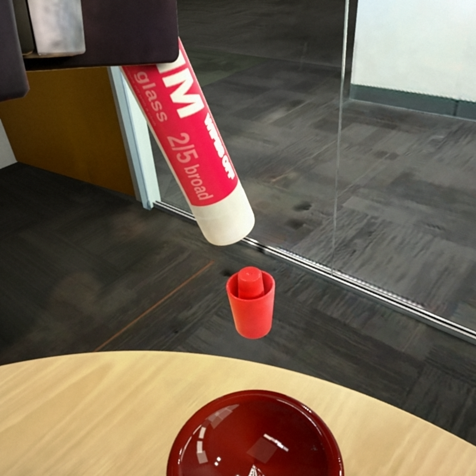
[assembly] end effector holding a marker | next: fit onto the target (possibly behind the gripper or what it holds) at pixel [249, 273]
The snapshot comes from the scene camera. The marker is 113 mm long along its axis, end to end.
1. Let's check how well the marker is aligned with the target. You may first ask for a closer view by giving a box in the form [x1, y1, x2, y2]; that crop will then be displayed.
[110, 120, 330, 340]
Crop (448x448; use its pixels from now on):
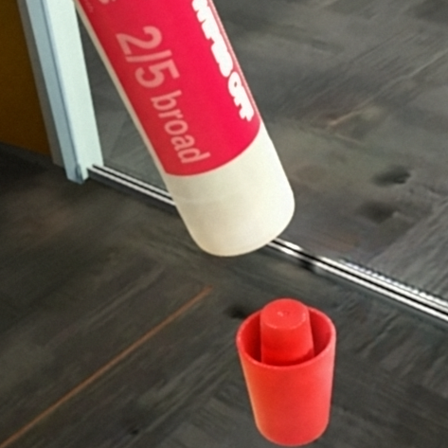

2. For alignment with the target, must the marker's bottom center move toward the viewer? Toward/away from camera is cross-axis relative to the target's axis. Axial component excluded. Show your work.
Bottom at (244, 218), target at (283, 312)
Gap along the axis ≈ 25.5 mm
Pushed straight on, it lands at (255, 335)
Its miss has a component of 20.1 px toward the viewer
Scale that way ≈ 3.44 px/mm
Offset = 20.1 / 3.44 = 5.8 mm
Answer: No

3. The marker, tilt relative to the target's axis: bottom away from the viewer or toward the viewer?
Away

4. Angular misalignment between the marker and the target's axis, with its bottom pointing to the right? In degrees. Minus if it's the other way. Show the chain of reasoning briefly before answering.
Bottom at (244, 218)
30 mm back along its center line: (176, 72)
If it were straight, that would be at (228, 50)
The difference has a component of 53.0 px to the left
At about 6.74 px/mm, that's 53.0 / 6.74 = 7.9 mm
Its tail end leans asin(7.9 / 30) = 15° that way, so its bottom points to the right
Answer: 15
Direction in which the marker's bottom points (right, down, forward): [0.32, 0.70, 0.63]
